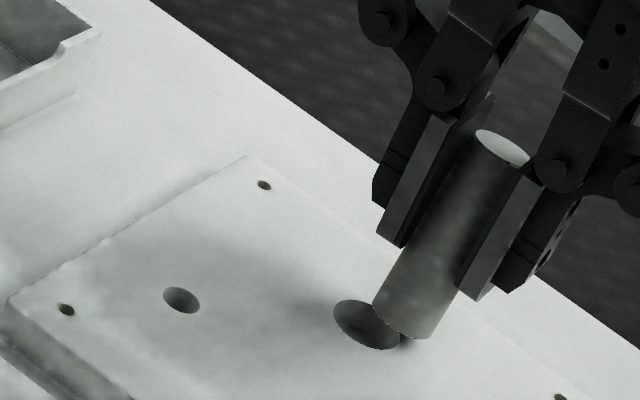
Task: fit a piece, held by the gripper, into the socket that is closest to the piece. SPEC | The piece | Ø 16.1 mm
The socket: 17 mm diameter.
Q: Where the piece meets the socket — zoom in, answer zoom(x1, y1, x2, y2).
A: zoom(240, 80, 560, 400)
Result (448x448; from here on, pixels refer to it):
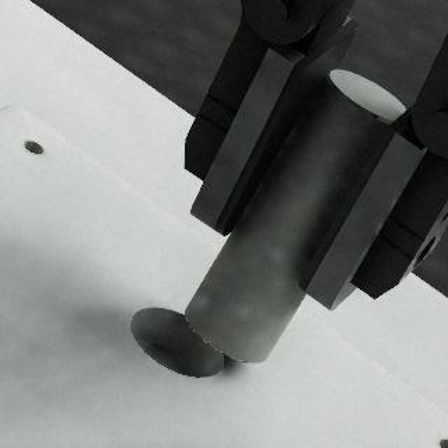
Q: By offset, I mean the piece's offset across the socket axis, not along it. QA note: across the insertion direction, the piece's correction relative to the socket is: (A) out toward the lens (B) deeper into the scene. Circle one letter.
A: A
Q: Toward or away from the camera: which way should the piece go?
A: Toward the camera
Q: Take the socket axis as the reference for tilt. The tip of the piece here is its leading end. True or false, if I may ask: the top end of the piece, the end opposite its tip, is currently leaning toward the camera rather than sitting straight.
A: False
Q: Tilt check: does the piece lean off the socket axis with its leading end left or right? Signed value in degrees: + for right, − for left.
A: -1
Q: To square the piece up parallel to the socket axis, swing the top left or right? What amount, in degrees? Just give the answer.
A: Left, 1 degree
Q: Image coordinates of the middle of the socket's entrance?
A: (177, 341)
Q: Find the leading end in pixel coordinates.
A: (225, 336)
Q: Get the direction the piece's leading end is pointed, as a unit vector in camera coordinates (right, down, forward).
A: [-0.47, 0.81, 0.34]
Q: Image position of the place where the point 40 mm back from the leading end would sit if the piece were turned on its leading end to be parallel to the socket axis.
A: (330, 153)
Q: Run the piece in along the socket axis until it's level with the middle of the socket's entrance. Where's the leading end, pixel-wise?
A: (215, 352)
